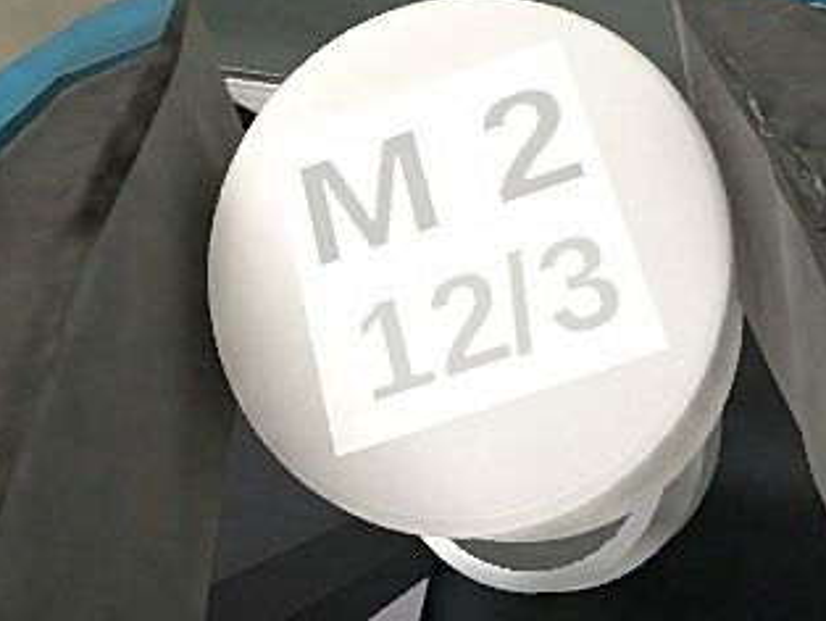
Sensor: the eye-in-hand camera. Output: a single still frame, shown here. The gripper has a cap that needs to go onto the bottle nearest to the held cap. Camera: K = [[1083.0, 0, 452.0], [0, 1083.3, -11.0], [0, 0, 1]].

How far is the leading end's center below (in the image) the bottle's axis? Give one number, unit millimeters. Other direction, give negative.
-14.5

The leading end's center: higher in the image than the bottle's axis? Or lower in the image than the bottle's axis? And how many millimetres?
14.5 mm higher

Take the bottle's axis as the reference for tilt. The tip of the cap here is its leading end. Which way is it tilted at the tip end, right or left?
right

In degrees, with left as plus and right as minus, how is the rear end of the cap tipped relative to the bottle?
+2°

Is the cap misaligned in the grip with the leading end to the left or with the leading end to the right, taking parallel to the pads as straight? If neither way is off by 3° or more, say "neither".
neither

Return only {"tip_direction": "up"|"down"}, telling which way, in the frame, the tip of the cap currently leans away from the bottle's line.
{"tip_direction": "down"}

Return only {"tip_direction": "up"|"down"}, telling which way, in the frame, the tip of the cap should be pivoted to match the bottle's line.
{"tip_direction": "up"}

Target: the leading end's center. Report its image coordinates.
(517, 296)

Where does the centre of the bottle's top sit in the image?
(523, 432)

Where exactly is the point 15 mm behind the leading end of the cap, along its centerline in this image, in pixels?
(486, 266)

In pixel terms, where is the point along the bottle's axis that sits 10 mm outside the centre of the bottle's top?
(512, 438)

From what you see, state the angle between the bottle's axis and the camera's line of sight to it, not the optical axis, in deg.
8

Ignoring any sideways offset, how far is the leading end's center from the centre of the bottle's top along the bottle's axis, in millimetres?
Unclear from nearly end-on: about 34 to 49 mm. A side view would help.

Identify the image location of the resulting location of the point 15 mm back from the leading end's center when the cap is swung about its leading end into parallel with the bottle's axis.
(492, 288)

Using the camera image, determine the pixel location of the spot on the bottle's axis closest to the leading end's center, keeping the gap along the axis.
(473, 461)

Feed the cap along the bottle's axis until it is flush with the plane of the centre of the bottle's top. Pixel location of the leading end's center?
(555, 308)
